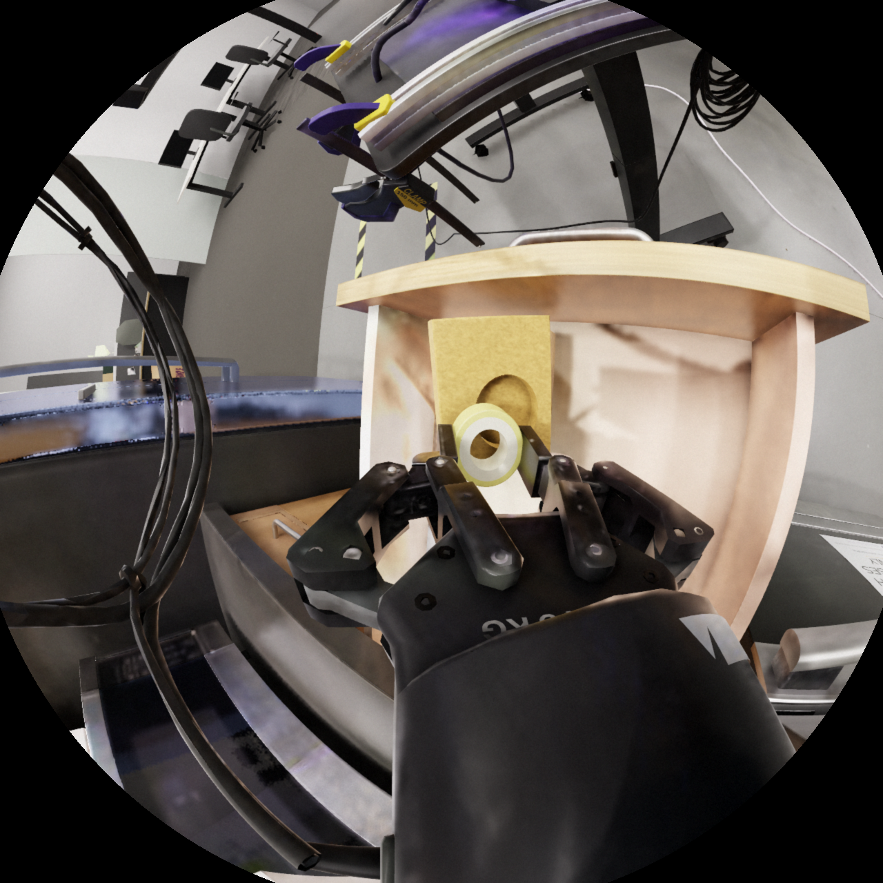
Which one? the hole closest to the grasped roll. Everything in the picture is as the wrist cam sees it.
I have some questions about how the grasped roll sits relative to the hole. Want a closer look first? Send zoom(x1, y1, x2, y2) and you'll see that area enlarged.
zoom(370, 340, 600, 570)
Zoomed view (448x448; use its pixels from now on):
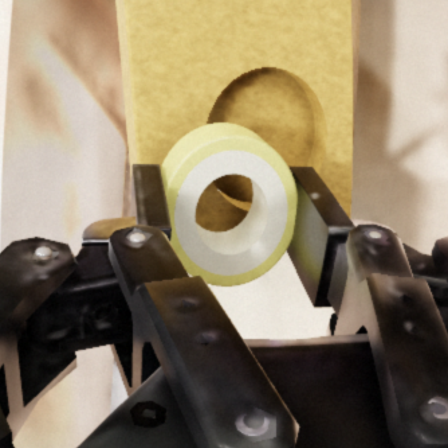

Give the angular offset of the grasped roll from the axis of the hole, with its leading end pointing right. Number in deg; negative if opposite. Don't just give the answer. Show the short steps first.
Leading end at (219, 195)
10 mm back along its center line: (226, 208)
If it were straight, that would be at (229, 207)
The difference has a component of 2.6 px left
At about 3.69 px/mm, that's 2.6 / 3.69 = 0.7 mm
Its tail end leans asin(0.7 / 10) = 4° that way, so its leading end points right
=> 4

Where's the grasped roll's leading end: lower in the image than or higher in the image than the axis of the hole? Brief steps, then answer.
Leading end at (219, 195), hole at (267, 142)
Gap along the axis ≈ 11.0 mm
Pushed straight in, it lands at (210, 183)
Its miss has a component of 40.0 px down in the image
Scale that way ≈ 3.32 px/mm
Offset = 40.0 / 3.32 = 12.0 mm
=> lower

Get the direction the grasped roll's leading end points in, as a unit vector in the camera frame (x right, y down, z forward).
[-0.06, -0.33, 0.94]

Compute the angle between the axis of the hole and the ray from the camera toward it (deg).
23°

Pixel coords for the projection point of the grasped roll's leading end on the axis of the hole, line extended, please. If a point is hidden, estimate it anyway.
(280, 151)
